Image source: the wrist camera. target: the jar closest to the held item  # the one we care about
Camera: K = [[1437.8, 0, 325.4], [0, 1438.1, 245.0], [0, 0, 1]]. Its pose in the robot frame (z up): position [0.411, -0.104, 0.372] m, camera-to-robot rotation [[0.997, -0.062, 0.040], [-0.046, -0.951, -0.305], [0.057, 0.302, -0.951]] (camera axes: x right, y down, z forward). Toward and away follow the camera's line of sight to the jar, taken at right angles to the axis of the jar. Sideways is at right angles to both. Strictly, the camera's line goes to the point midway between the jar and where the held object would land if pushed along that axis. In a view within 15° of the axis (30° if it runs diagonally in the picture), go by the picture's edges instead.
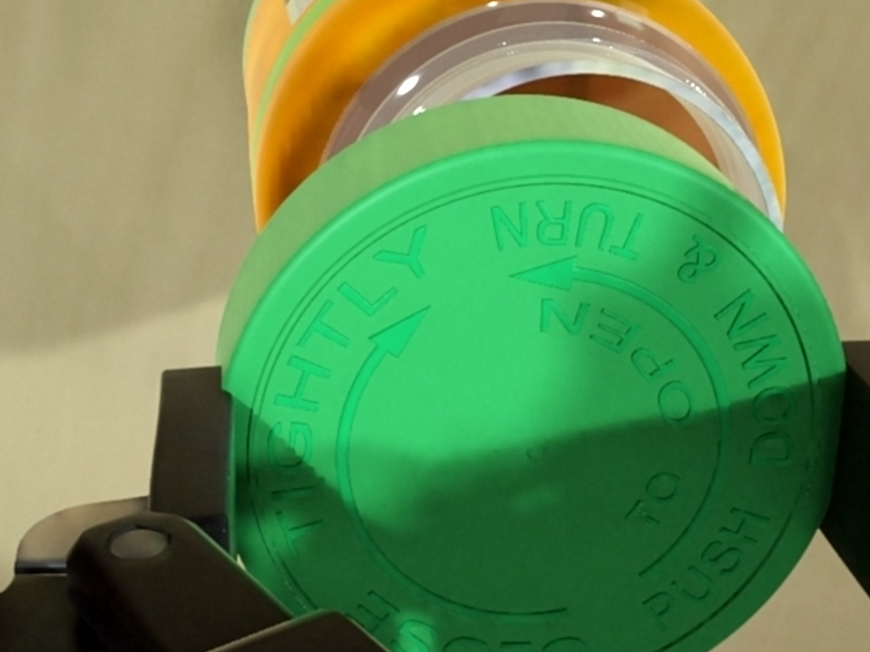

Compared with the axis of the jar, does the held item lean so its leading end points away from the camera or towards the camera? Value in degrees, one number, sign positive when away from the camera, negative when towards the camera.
-2

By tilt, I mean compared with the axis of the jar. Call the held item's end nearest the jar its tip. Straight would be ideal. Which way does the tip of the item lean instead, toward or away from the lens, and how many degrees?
Toward the lens, 2°

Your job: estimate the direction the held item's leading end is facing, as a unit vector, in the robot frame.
[0.00, 0.03, -1.00]

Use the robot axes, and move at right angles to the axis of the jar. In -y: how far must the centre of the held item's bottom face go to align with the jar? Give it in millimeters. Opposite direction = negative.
-0.6

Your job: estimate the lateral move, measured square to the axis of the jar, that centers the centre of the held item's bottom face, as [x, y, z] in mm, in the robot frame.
[15.9, 0.6, 0.0]

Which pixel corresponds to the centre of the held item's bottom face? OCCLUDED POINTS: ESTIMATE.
(505, 378)

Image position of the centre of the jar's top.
(574, 275)

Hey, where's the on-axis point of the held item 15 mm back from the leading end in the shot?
(529, 435)

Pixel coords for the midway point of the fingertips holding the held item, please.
(509, 408)

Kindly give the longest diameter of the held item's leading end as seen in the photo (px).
582 px

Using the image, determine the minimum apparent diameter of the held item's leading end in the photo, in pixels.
520 px

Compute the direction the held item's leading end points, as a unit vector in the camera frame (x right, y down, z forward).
[-0.06, -0.33, 0.94]

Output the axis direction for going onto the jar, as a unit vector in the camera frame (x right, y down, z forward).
[-0.06, -0.30, 0.95]

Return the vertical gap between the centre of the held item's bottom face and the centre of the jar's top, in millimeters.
33.7 mm

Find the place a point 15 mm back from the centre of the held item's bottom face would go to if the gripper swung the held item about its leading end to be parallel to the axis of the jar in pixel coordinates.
(529, 431)

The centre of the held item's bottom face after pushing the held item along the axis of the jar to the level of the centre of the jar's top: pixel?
(463, 286)

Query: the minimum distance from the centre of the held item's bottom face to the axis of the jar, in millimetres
15.9 mm
